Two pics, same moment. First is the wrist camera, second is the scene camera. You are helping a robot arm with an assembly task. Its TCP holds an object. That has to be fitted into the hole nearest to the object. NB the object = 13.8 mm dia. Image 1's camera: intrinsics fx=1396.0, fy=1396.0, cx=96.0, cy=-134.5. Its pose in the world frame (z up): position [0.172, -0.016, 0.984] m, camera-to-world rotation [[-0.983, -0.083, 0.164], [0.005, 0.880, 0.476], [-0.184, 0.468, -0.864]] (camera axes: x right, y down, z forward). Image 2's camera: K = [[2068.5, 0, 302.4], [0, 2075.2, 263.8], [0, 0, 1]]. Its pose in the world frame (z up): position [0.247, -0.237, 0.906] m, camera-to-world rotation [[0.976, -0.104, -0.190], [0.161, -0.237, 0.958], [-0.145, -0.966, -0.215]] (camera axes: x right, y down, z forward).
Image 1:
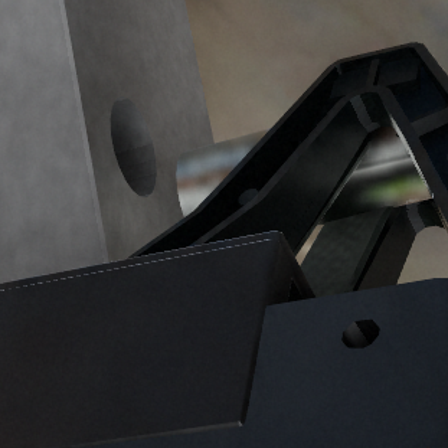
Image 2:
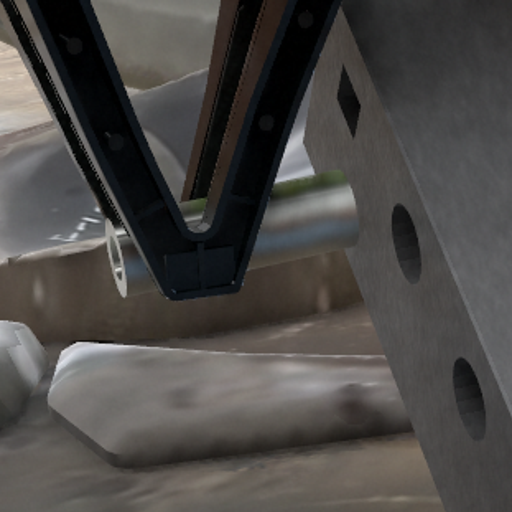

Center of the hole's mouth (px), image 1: [133, 146]
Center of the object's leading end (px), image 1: [197, 201]
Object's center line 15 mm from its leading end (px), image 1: [298, 175]
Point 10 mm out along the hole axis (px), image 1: [197, 129]
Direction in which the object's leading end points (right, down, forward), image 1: [-0.88, 0.32, 0.34]
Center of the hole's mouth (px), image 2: [406, 244]
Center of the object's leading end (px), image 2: [345, 208]
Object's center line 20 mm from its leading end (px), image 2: [237, 231]
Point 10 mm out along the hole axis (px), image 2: [352, 255]
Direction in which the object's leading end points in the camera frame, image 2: [0.95, -0.21, 0.24]
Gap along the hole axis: 8.1 mm
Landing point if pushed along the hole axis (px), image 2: [388, 199]
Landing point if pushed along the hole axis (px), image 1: [145, 214]
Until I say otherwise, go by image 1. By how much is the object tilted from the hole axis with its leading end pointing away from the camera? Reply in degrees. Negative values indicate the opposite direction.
-1
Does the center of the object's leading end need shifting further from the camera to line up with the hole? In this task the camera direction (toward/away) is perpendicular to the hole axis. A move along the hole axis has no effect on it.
Yes
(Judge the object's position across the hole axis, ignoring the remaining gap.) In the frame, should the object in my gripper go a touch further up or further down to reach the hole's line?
up
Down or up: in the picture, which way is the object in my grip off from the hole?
down
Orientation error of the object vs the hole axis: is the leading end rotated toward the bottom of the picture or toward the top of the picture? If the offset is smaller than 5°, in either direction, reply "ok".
ok
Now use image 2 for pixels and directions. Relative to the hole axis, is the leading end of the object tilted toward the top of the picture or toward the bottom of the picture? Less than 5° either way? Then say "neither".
neither
